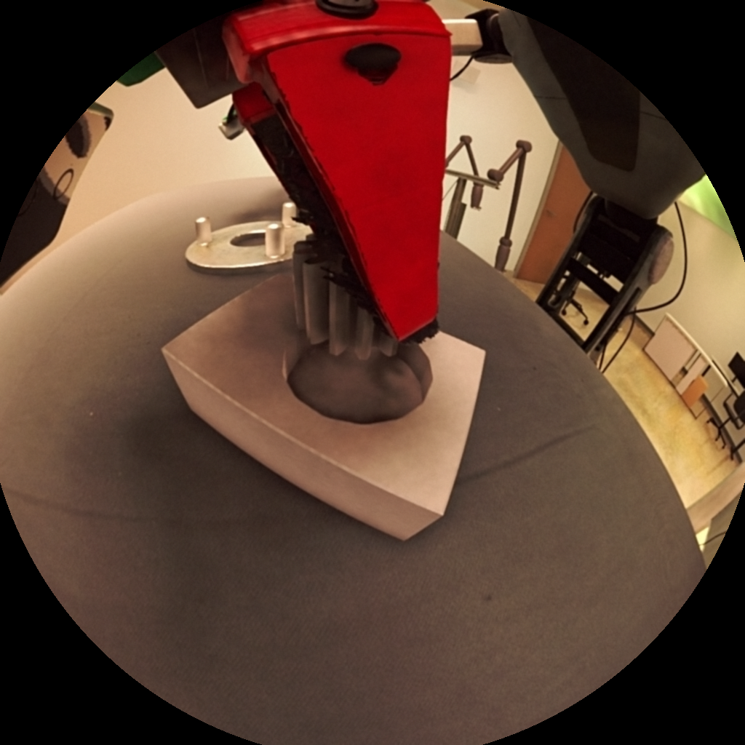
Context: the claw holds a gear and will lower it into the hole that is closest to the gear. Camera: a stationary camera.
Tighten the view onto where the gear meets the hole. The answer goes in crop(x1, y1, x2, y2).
crop(210, 130, 520, 440)
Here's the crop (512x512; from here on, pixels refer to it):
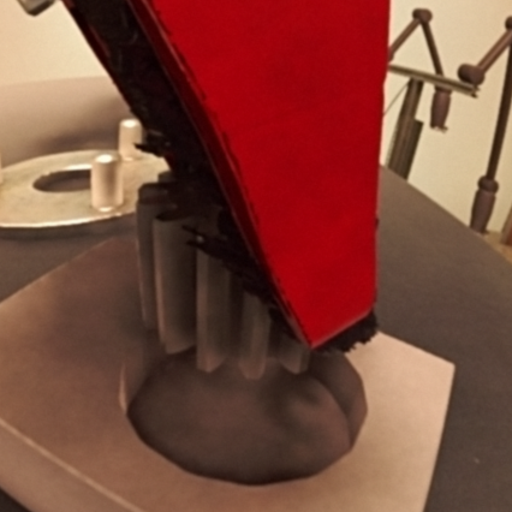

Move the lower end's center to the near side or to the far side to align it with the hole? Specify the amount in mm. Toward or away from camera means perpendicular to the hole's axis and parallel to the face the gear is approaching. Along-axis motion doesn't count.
18.8 mm to the near side

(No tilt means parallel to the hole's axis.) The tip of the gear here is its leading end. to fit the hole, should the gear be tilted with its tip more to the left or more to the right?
left

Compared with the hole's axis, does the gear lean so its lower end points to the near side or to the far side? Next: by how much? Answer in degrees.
2° to the far side
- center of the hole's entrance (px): x=246, y=379
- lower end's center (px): x=247, y=308
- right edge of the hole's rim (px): x=367, y=397
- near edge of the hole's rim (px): x=232, y=484
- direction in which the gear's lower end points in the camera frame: [-0.10, 0.69, 0.72]
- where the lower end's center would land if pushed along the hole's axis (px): x=246, y=317
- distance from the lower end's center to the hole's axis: 18.9 mm
